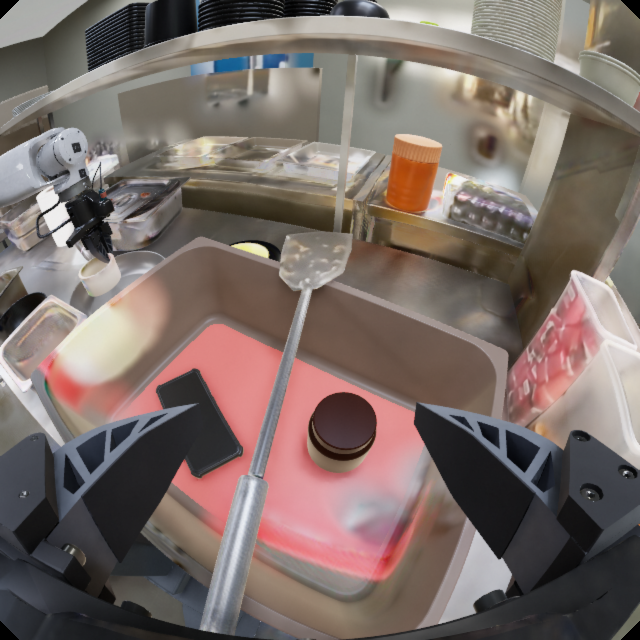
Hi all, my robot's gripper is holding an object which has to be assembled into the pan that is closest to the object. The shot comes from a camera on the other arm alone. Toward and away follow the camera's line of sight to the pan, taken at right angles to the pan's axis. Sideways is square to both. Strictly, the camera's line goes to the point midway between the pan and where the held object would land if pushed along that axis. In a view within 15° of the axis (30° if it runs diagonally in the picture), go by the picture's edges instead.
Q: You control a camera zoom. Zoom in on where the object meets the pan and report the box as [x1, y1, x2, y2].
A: [0, 190, 210, 400]
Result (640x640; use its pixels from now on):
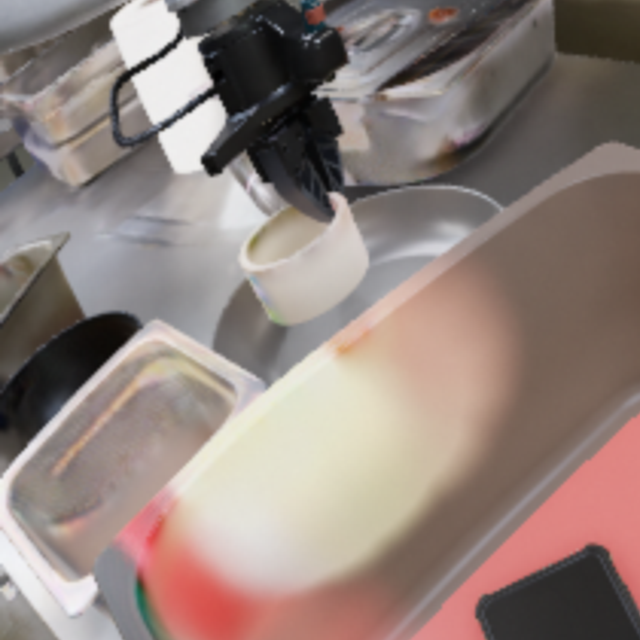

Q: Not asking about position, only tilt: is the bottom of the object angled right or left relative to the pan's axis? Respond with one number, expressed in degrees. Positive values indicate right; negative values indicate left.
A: 2

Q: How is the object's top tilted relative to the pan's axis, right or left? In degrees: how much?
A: 2 degrees left
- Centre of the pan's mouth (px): [355, 283]
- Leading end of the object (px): [317, 283]
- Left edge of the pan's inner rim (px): [213, 366]
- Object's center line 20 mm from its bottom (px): [306, 261]
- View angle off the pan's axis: 60 degrees
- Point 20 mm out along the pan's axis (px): [346, 261]

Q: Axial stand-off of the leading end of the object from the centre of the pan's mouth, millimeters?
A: Hard to tell from this far: about 0 to 33 mm. A closer look would help.
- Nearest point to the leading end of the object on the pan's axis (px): [353, 278]
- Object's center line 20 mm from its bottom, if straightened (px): [307, 261]
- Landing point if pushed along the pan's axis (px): [319, 289]
